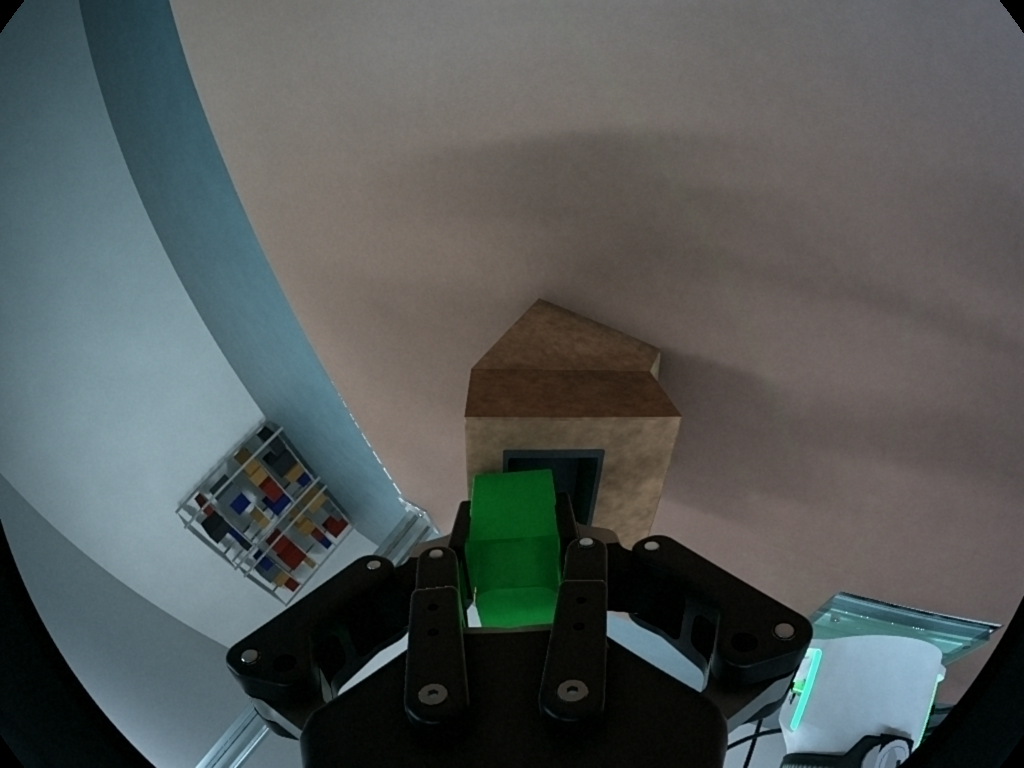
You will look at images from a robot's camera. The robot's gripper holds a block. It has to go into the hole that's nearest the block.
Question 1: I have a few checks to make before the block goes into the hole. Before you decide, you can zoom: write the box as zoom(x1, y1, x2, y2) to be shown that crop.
zoom(350, 400, 670, 720)
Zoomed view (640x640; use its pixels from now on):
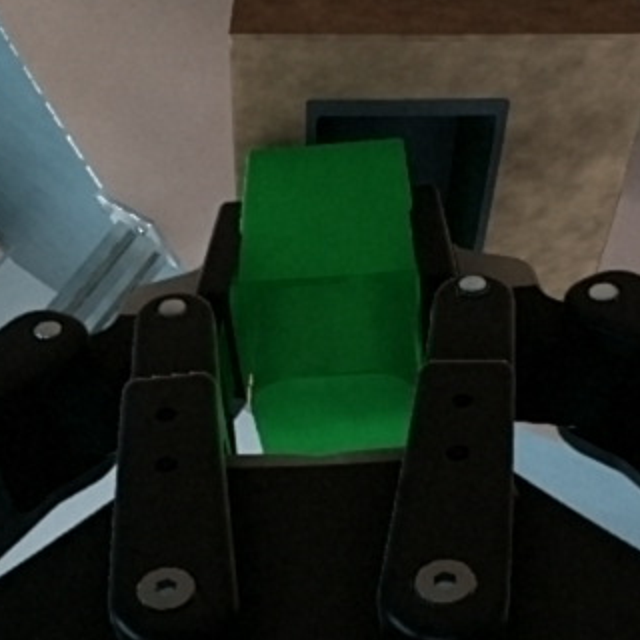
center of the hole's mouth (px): (396, 237)
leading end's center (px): (337, 253)
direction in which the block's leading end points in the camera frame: [-0.01, -0.43, 0.90]
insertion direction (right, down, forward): [-0.03, -0.45, 0.89]
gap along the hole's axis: 1.7 mm
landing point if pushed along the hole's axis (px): (336, 248)
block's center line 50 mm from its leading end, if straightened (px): (347, 443)
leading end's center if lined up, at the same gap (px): (396, 243)

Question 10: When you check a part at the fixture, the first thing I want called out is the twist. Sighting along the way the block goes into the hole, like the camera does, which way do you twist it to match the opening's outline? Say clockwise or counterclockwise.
clockwise

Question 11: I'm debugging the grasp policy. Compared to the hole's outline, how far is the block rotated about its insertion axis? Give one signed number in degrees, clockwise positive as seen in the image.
-6°

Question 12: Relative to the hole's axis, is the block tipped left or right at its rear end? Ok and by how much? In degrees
left, 1°

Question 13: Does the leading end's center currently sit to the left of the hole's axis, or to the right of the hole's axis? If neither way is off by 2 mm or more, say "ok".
left

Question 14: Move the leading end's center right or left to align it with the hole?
right

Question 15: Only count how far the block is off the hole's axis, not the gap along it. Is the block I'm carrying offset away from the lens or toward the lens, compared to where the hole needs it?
It's offset away from the lens.
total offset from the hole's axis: 13.4 mm
